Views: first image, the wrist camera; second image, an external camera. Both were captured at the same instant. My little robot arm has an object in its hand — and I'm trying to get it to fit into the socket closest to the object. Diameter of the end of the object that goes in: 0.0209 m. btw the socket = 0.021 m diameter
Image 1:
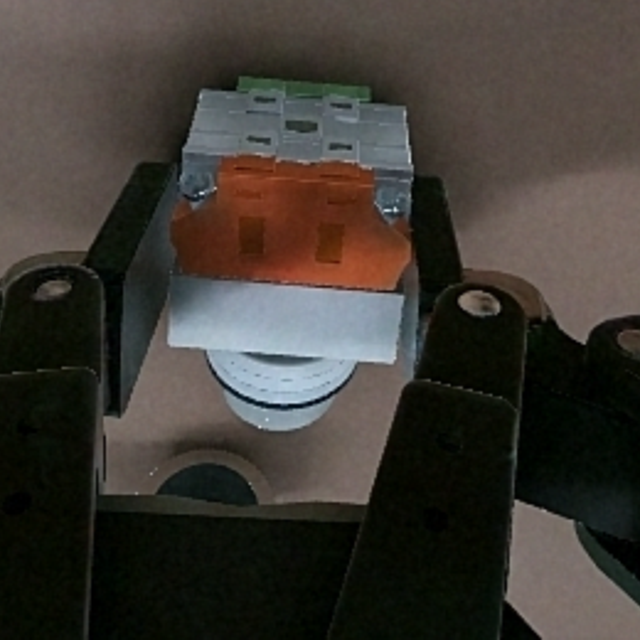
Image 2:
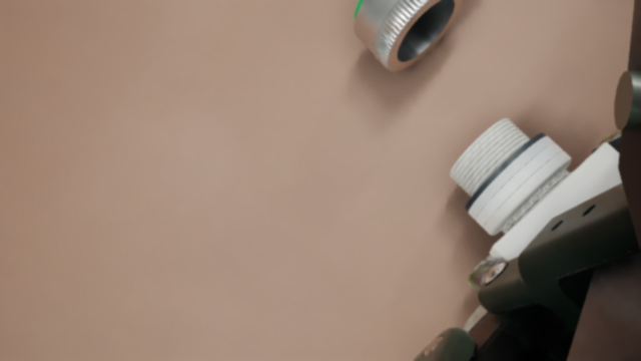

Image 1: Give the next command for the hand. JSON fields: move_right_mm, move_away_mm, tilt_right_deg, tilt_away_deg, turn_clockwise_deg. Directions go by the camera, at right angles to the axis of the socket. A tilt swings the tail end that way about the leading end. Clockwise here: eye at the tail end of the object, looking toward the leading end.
{"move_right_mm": -12.9, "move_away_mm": -2.0, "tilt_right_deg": -1, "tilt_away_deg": 0, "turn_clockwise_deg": 0}

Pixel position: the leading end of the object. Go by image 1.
(279, 381)

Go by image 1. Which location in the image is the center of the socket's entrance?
(203, 514)

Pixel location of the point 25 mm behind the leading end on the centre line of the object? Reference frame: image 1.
(288, 273)

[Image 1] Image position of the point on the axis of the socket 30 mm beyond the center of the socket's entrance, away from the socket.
(207, 399)

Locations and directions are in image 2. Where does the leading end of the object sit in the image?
(478, 147)

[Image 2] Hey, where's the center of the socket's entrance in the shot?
(425, 30)

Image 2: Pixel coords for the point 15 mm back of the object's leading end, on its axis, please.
(521, 188)

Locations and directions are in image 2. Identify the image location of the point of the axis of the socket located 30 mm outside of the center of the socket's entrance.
(508, 104)

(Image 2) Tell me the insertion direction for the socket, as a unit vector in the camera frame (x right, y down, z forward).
[-0.66, -0.69, 0.30]

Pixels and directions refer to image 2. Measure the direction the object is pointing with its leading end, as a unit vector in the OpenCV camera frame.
[-0.65, -0.70, 0.29]

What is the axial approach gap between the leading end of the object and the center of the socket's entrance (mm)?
32.4 mm

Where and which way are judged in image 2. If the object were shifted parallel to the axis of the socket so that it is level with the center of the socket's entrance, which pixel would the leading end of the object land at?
(392, 66)

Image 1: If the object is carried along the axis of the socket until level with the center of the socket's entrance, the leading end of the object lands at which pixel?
(270, 504)
